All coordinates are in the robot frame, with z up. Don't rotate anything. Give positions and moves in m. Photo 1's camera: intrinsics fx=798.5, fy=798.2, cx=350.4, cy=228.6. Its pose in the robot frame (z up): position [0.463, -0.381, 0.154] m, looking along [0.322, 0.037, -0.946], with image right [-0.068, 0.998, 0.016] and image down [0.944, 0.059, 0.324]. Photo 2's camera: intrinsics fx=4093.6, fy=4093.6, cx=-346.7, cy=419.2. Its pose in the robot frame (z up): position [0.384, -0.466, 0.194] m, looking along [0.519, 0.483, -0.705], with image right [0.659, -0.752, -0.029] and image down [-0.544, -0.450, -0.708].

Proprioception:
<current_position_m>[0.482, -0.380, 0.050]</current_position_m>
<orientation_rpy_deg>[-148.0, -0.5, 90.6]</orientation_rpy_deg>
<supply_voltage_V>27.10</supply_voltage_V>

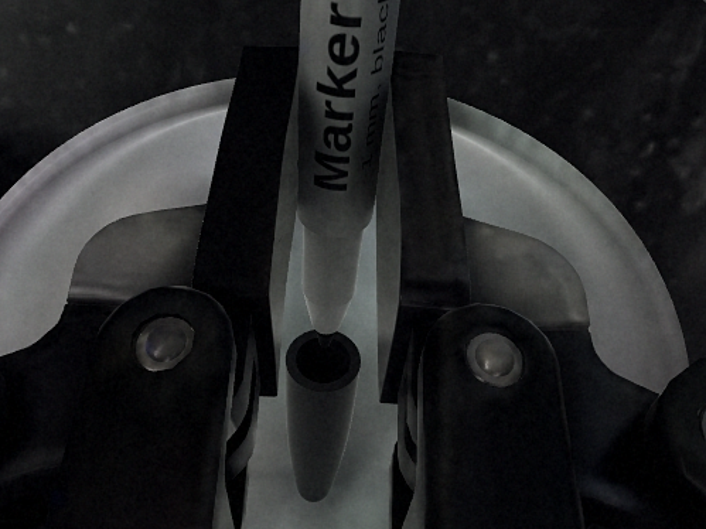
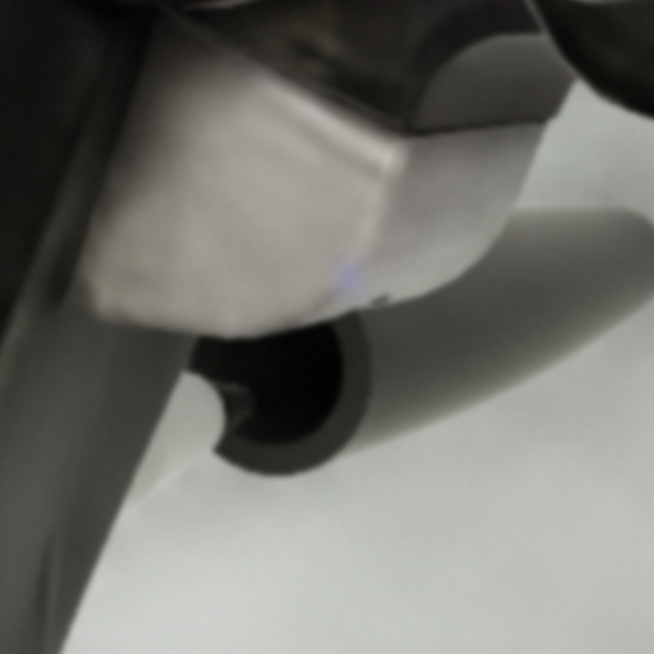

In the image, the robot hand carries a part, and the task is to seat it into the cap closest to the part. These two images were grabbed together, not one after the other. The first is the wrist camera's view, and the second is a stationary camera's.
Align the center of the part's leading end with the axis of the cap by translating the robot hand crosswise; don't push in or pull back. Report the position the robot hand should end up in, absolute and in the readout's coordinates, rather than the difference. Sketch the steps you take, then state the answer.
Now at [0.482, -0.380, 0.050]
Move by [0.001, 0.000, 0.002]
x: 0.482 + 0.001 = 0.483
y: -0.380 + 0.000 = -0.380
z: 0.050 + 0.002 = 0.052
Final answer: [0.483, -0.380, 0.052]
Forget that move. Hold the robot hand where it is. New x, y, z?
[0.482, -0.380, 0.050]
